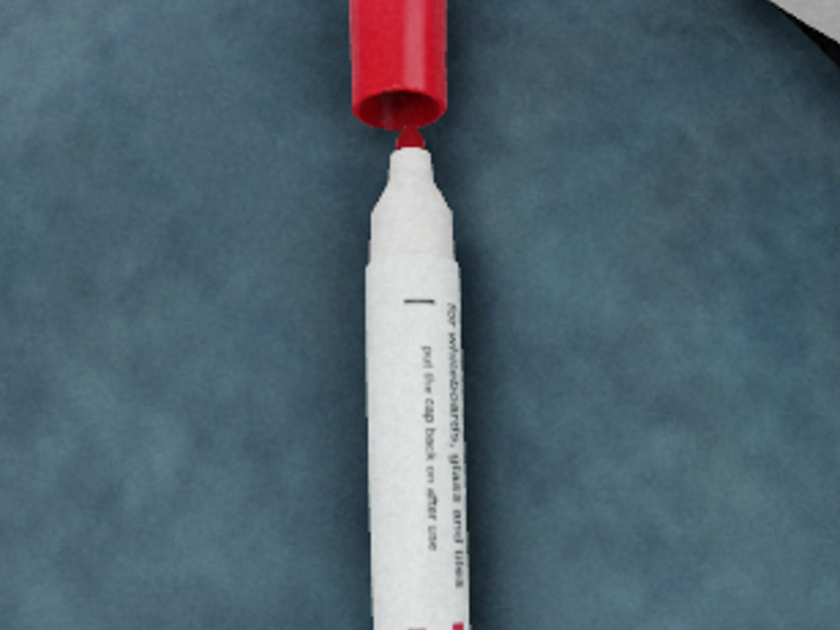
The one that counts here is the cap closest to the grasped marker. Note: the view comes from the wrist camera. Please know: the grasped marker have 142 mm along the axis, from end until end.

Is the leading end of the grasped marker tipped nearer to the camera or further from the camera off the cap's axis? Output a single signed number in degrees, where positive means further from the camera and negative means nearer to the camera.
1
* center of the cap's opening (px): [399, 110]
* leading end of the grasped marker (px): [410, 125]
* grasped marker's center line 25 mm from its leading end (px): [412, 261]
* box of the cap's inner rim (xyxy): [358, 90, 440, 128]
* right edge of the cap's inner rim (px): [440, 109]
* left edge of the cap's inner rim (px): [358, 112]
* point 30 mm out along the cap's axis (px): [403, 276]
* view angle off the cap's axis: 61 degrees
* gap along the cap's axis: 2 mm
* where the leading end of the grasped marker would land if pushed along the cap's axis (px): [410, 114]
